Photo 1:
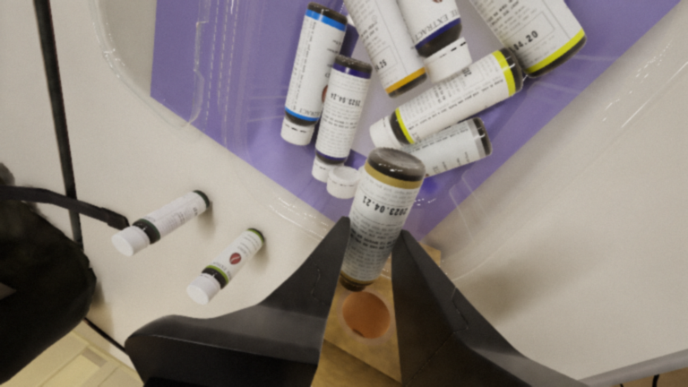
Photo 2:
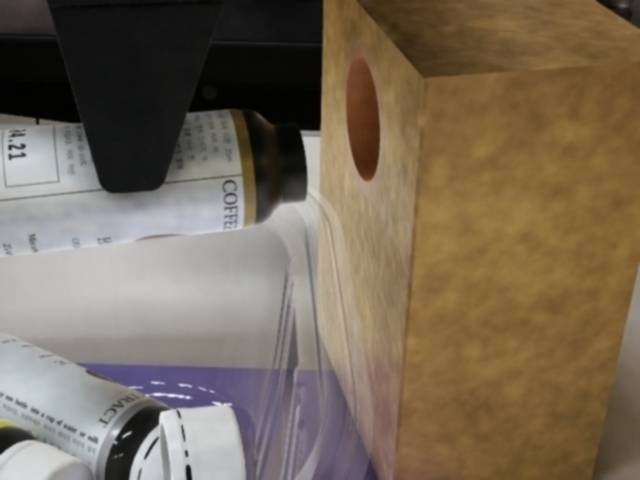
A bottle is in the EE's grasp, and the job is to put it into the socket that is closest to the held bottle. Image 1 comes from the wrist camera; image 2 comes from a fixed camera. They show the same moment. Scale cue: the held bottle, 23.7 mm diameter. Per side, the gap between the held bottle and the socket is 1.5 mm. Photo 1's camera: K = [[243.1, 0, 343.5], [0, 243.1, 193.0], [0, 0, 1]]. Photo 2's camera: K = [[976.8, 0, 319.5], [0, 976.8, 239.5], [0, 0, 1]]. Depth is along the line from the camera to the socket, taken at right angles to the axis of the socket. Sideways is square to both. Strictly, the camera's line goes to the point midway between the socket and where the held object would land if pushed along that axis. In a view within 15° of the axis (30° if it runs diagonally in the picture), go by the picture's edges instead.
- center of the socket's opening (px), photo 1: (366, 312)
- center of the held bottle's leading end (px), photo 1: (353, 278)
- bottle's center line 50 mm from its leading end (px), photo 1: (382, 200)
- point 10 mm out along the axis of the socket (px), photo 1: (371, 301)
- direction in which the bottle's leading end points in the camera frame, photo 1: [-0.23, 0.84, 0.50]
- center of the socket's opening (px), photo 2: (362, 119)
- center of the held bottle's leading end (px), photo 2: (298, 162)
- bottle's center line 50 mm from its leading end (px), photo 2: (41, 189)
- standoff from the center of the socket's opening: 16.7 mm
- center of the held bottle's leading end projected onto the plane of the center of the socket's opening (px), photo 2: (378, 155)
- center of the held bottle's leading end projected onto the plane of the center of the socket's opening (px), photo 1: (346, 298)
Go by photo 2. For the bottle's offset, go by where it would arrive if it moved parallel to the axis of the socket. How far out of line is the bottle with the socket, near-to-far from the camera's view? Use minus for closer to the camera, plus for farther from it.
-10.8 mm
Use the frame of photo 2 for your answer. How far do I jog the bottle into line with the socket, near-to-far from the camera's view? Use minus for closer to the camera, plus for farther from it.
+10.8 mm
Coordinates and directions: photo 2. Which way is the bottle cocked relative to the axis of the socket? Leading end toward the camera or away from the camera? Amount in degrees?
toward, 1°
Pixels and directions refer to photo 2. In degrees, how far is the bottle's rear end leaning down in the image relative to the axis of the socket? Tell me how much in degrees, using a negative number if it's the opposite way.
1
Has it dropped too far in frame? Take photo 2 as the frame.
Yes
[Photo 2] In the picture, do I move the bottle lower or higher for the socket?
Move it higher in the picture.
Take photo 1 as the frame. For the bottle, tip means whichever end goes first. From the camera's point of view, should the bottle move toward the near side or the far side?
Toward the near side.
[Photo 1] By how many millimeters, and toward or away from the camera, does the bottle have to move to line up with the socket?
2.4 mm toward the camera.
